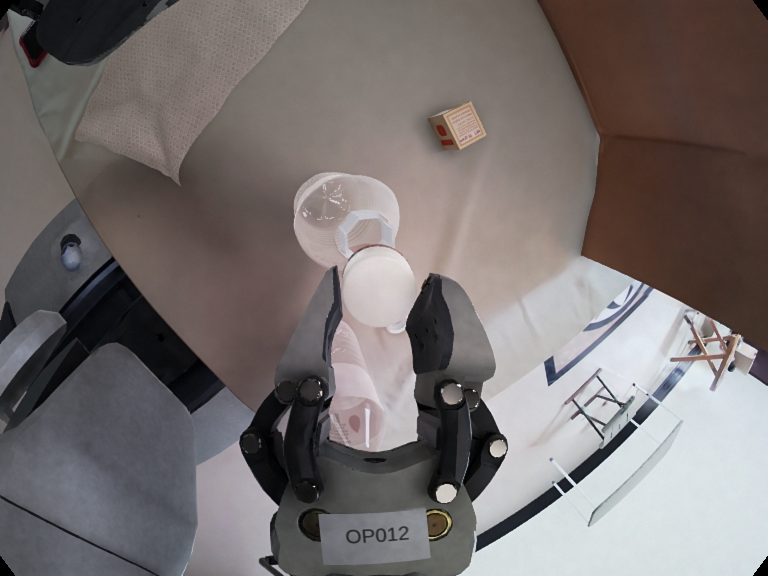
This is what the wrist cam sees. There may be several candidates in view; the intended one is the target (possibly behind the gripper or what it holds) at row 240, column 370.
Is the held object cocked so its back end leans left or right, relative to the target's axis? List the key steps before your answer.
Leading end at (377, 279)
20 mm back along its center line: (378, 291)
If it were straight, that would be at (390, 295)
The difference has a component of 11.9 px left
At about 2.42 px/mm, that's 11.9 / 2.42 = 4.9 mm
Its back end leans asin(4.9 / 20) = 14° that way, so its leading end points right
Final answer: Left
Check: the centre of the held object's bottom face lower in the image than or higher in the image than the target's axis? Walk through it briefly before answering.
Leading end at (377, 279), target at (370, 240)
Gap along the axis ≈ 10.3 mm
Pushed straight on, it lands at (371, 272)
Its miss has a component of 31.4 px down in the image
Scale that way ≈ 2.01 px/mm
Offset = 31.4 / 2.01 = 15.6 mm
Final answer: Lower
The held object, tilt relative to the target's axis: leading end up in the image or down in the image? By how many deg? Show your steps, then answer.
Leading end at (377, 279)
20 mm back along its center line: (378, 291)
If it were straight, that would be at (390, 295)
The difference has a component of 5.0 px up in the image
At about 2.31 px/mm, that's 5.0 / 2.31 = 2.2 mm
Its back end leans asin(2.2 / 20) = 6° that way, so its leading end points down in the image
Final answer: Down, 6°
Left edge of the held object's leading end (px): (342, 280)
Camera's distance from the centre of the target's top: 15.2 cm
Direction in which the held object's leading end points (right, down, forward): [-0.04, -0.27, 0.96]
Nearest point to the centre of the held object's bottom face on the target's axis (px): (375, 246)
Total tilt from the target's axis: 16°
